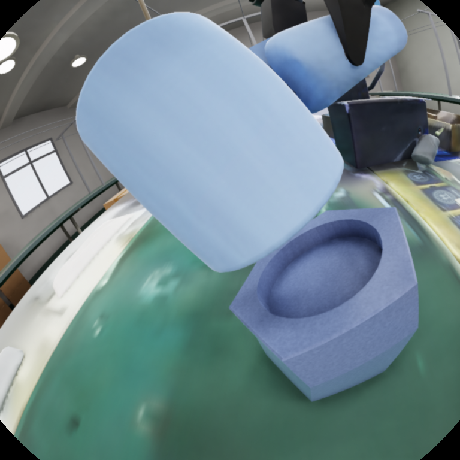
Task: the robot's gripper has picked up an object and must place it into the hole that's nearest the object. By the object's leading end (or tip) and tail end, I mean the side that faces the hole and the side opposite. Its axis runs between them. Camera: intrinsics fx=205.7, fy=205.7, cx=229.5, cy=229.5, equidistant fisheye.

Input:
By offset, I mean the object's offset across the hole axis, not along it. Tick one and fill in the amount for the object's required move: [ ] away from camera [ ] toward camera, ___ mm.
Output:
Away from camera, 10.9 mm
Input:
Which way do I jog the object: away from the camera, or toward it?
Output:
away
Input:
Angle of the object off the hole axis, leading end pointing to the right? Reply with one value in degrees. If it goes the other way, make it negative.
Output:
8.3
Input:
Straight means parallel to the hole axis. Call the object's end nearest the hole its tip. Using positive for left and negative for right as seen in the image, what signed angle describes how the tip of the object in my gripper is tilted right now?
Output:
-8.3°
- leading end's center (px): (272, 207)
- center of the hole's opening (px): (315, 260)
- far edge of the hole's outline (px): (299, 235)
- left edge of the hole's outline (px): (256, 292)
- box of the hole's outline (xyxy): [257, 219, 382, 317]
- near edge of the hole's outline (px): (340, 305)
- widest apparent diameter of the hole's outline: 138 px
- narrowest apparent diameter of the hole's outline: 80 px
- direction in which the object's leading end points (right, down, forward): [0.68, 0.70, 0.21]
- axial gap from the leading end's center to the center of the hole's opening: 31.6 mm
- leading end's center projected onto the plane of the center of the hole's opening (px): (314, 279)
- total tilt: 8.4°
